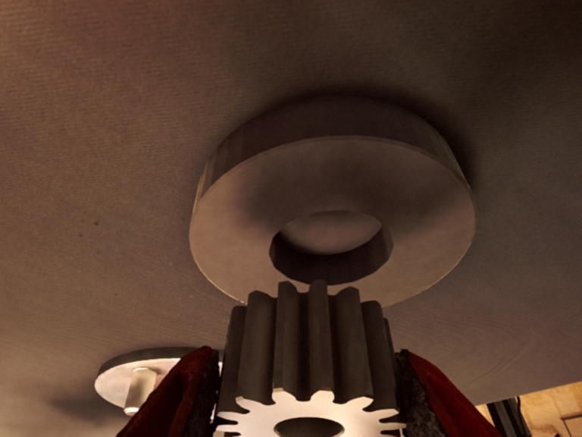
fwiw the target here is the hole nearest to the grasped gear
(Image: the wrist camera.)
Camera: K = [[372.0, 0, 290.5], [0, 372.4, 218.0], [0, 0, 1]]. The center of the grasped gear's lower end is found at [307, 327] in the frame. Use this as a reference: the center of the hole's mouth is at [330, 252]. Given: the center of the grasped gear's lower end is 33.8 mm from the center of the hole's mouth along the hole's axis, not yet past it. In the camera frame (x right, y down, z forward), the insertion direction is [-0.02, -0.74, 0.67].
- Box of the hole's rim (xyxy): [269, 210, 392, 285]
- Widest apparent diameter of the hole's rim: 124 px
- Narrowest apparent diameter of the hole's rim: 74 px
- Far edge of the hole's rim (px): [332, 285]
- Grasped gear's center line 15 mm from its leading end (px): [308, 383]
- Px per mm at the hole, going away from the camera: 1.7
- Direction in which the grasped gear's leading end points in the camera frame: [0.02, -0.68, 0.74]
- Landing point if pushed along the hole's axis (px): [302, 231]
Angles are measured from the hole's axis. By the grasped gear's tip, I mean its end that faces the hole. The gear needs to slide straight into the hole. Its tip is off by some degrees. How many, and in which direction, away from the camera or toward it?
5 degrees, away from the camera.
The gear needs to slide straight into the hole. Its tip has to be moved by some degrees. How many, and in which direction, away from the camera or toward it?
5 degrees, toward the camera.
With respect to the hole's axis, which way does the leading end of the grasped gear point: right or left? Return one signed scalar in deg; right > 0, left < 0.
2
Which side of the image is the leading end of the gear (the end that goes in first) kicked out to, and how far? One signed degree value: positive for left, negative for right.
-2°
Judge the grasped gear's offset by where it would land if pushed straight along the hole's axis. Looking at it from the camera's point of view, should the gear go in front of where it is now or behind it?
behind
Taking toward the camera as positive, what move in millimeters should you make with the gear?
-12.8 mm
